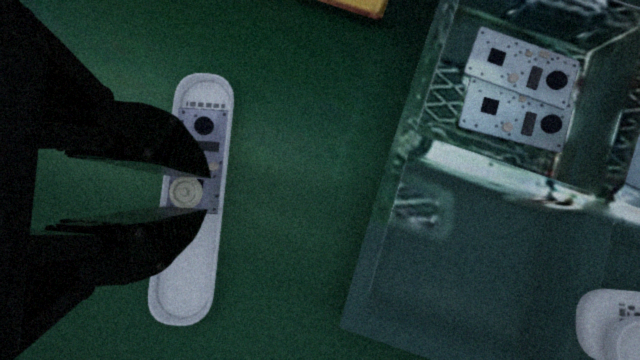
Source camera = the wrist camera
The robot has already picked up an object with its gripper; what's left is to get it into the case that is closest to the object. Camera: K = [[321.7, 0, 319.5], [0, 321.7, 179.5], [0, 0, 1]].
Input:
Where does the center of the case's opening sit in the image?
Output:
(192, 192)
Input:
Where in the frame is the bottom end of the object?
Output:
(186, 192)
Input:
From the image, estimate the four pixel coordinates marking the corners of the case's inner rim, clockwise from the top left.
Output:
(179, 74), (232, 78), (206, 323), (146, 319)
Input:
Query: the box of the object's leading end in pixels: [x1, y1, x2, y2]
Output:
[170, 175, 202, 208]
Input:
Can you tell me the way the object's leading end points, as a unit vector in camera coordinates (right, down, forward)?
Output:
[0.02, 0.05, 1.00]
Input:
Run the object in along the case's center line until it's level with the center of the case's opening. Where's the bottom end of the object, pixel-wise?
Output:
(195, 194)
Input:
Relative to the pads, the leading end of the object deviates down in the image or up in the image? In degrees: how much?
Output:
Unclear from this view: somewhere between 32 deg up and 7 deg down. I'd look again from closer, or from another side.
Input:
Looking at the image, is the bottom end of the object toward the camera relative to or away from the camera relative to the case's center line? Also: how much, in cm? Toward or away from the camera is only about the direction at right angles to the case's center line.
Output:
toward, 0.23 cm
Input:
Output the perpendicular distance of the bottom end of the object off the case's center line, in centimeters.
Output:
0.24 cm
